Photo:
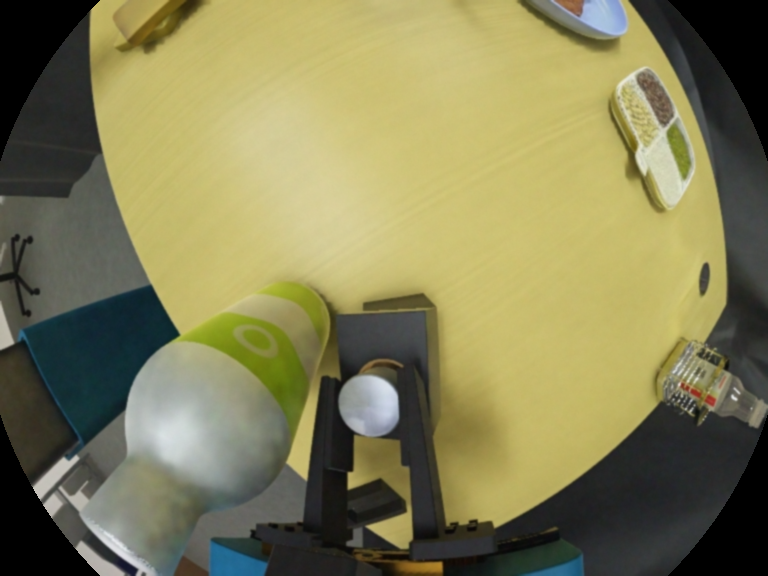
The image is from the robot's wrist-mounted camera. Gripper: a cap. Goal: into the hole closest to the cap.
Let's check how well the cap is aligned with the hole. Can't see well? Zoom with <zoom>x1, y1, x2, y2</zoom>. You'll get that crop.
<zoom>330, 340, 440, 450</zoom>
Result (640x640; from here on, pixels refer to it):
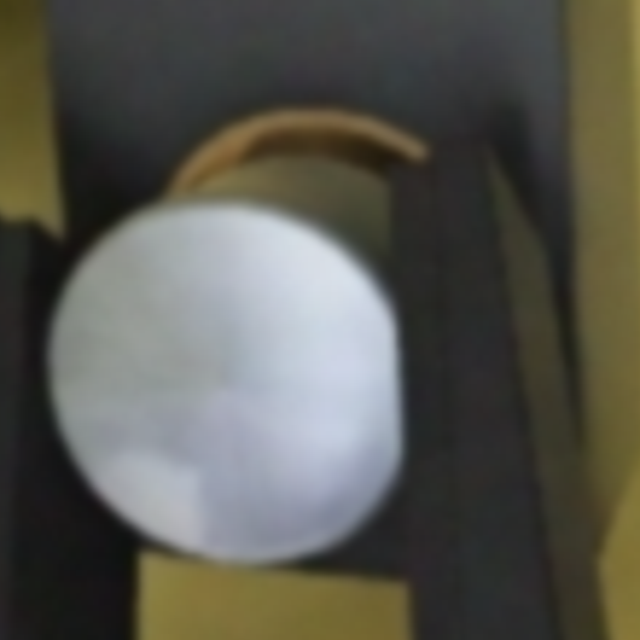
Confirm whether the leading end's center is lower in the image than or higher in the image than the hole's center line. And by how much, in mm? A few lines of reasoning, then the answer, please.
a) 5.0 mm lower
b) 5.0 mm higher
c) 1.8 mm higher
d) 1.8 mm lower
Leading end at (304, 319), hole at (323, 295)
Gap along the axis ≈ 11.1 mm
Pushed straight in, it lands at (345, 279)
Its miss has a component of 18.6 px toward the top of the picture
Scale that way ≈ 10.11 px/mm
Offset = 18.6 / 10.11 = 1.8 mm
=> c
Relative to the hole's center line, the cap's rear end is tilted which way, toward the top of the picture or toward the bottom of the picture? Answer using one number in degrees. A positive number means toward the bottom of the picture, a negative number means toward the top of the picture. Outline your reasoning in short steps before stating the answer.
Leading end at (304, 319)
20 mm back along its center line: (234, 381)
If it were straight, that would be at (211, 404)
The difference has a component of 25.4 px toward the top of the picture
At about 12.15 px/mm, that's 25.4 / 12.15 = 2.1 mm
Its rear end leans asin(2.1 / 20) = 6° that way, so its leading end points toward the bottom of the picture
=> -6
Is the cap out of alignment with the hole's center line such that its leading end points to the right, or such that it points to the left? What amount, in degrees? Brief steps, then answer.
Leading end at (304, 319)
20 mm back along its center line: (234, 381)
If it were straight, that would be at (211, 404)
The difference has a component of 22.2 px to the right
At about 12.69 px/mm, that's 22.2 / 12.69 = 1.7 mm
Its rear end leans asin(1.7 / 20) = 5° that way, so its leading end points to the left
=> left, 5 degrees
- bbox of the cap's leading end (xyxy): [144, 154, 472, 476]
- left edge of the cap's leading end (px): (143, 301)
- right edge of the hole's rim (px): (497, 313)
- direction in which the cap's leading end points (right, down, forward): [0.25, 0.13, 0.96]
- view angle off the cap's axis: 20 degrees
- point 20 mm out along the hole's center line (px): (241, 371)
